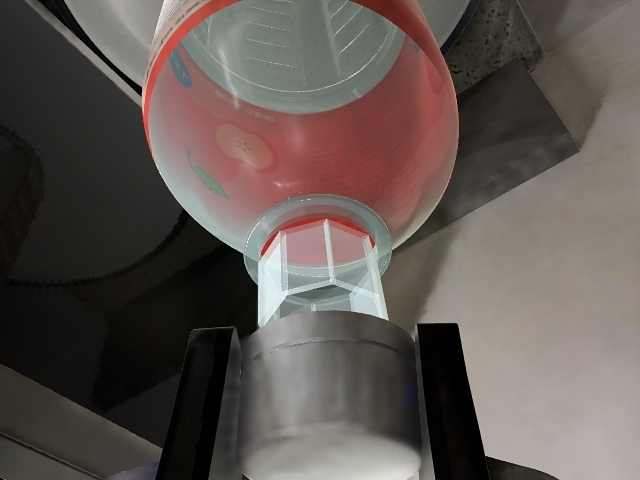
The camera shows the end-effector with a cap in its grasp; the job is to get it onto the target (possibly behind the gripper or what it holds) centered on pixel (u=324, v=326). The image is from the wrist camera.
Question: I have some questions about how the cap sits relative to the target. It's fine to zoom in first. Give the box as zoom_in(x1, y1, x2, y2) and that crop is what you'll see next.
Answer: zoom_in(190, 90, 580, 480)
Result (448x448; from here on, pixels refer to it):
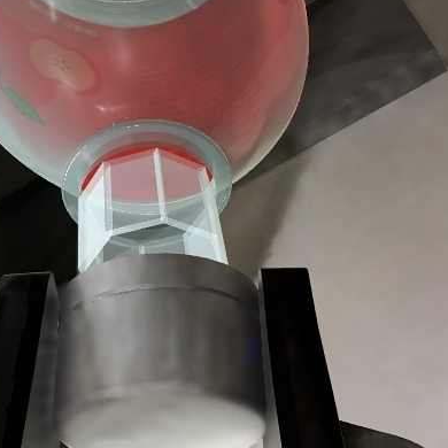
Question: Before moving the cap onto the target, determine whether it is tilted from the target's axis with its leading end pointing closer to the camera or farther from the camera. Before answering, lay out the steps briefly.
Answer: If it were straight, the cap would be seen about 52° from end-on
It's seen about 62° from end-on
Its back end leans 62 - 52 = 10° farther from the camera, so its leading end points closer to the camera
Answer: Closer
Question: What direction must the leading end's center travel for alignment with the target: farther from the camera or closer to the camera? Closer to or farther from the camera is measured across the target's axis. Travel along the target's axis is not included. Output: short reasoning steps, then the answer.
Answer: Leading end at x=159, y=305, target at x=154, y=271
Gap along the axis ≈ 9.7 mm
Pushed straight on, it lands at x=155, y=258
Its miss has a component of 12.5 px closer to the camera
Scale that way ≈ 3.93 px/mm
Offset = 12.5 / 3.93 = 3.2 mm
Answer: Farther
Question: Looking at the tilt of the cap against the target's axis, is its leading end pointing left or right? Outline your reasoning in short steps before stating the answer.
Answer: Leading end at x=159, y=305
20 mm back along its center line: x=162, y=434
If it were straight, that would be at x=171, y=423
The difference has a component of 9.6 px left
At about 7.3 px/mm, that's 9.6 / 7.3 = 1.3 mm
Its back end leans asin(1.3 / 20) = 4° that way, so its leading end points right
Answer: Right
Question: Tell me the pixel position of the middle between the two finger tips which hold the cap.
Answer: x=157, y=311
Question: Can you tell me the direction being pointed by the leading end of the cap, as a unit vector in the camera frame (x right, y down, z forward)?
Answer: [-0.01, -0.78, 0.63]
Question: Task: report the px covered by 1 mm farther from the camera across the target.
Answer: 3.9
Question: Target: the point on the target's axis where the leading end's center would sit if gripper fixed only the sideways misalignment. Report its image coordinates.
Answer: x=158, y=317
